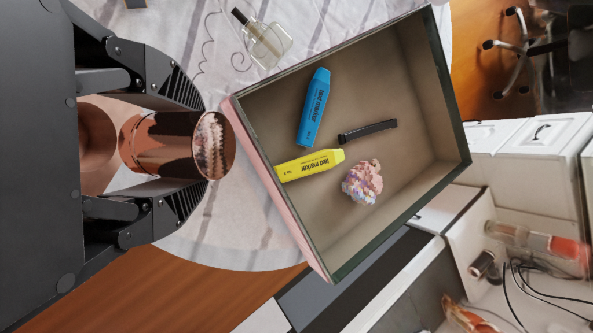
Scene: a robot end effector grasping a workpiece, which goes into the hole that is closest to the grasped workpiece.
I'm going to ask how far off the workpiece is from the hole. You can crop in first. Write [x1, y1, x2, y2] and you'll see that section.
[0, 0, 300, 300]
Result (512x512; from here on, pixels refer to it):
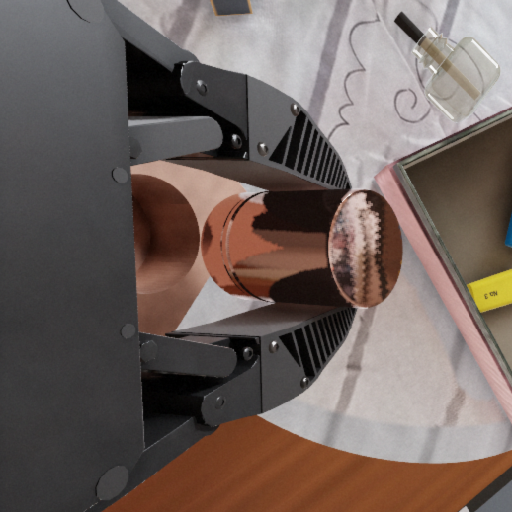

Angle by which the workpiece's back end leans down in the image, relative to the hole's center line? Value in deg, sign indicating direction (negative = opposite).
-1.1

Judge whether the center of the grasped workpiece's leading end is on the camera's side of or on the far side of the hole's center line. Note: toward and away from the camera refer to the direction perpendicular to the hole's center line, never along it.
far side

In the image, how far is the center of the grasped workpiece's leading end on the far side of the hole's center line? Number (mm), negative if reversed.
13.9

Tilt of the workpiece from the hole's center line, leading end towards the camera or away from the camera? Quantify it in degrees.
away, 11.1 degrees

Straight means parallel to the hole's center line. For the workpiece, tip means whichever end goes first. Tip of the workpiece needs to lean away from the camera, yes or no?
No

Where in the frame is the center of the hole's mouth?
(148, 234)

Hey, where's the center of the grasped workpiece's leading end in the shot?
(252, 247)

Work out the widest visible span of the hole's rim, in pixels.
123 px

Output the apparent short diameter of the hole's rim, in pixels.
114 px

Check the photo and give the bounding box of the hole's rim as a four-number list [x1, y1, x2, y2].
[82, 173, 199, 293]

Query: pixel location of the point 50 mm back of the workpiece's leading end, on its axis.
(355, 249)

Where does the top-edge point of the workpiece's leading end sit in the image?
(251, 193)

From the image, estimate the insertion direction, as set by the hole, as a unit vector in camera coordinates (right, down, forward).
[-0.99, -0.05, 0.13]

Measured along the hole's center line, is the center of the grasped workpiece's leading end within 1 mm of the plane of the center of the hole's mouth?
no

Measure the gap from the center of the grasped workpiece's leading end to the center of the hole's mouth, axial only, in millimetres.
32.0 mm

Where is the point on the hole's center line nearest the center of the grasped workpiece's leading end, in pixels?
(224, 237)

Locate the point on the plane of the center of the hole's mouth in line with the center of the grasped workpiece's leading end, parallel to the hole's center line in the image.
(182, 244)

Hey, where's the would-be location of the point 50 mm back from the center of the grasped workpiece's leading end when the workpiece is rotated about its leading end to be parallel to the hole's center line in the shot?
(369, 252)

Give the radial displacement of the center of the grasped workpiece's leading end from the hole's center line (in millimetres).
14.3 mm
